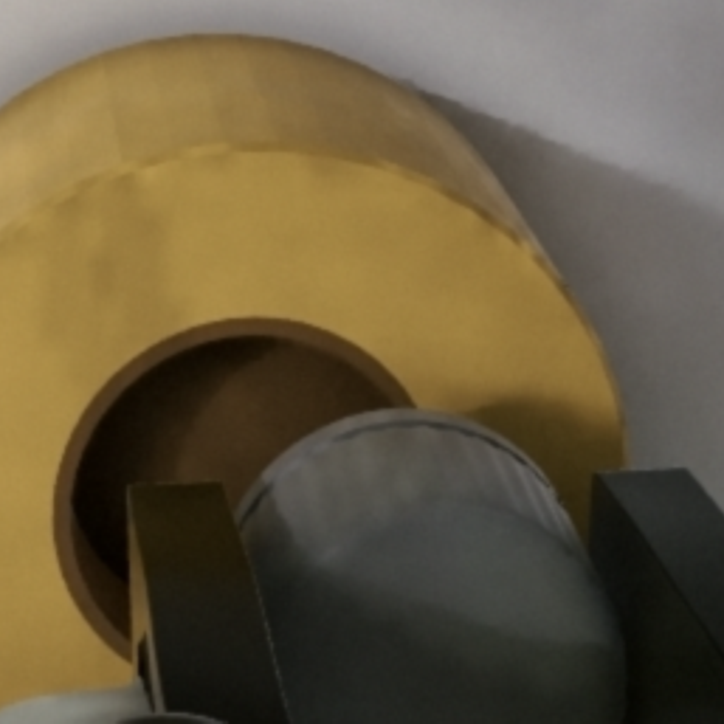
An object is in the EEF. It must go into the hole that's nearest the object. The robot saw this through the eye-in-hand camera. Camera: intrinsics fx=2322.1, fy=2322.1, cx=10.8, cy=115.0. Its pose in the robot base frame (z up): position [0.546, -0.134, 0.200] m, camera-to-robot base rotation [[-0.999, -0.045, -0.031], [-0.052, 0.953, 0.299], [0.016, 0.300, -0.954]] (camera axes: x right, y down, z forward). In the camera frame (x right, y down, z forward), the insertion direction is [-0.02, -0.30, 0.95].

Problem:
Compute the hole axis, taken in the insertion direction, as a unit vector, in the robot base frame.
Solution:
[0.00, 0.00, -1.00]
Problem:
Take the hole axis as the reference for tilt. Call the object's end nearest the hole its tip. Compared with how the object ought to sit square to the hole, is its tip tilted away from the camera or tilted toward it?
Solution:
Away from the camera
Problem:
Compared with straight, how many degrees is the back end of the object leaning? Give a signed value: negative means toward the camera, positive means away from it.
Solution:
-4°
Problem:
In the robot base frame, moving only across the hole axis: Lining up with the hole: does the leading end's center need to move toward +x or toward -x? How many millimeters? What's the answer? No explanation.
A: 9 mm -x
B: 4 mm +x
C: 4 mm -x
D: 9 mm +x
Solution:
D
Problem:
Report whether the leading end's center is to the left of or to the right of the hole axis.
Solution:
Right
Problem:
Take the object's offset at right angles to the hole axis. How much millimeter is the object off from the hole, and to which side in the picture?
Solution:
9 mm to the right
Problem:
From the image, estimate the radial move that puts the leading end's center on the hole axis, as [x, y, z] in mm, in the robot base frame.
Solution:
[9.3, 1.4, 0.0]
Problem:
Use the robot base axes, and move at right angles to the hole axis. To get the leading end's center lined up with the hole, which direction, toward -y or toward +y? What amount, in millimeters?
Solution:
+y, 1 mm
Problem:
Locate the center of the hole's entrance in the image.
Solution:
(246, 511)
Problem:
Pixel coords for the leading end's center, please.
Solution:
(395, 594)
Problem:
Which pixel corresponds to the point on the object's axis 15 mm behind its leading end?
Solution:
(431, 691)
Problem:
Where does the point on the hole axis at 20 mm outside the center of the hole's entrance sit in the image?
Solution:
(277, 639)
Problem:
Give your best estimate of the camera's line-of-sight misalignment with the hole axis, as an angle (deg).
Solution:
28 degrees
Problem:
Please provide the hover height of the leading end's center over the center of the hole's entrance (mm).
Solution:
15 mm
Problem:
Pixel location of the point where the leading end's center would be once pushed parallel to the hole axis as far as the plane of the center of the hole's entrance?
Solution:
(362, 500)
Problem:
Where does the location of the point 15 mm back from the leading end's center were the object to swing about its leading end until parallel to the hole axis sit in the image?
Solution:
(433, 704)
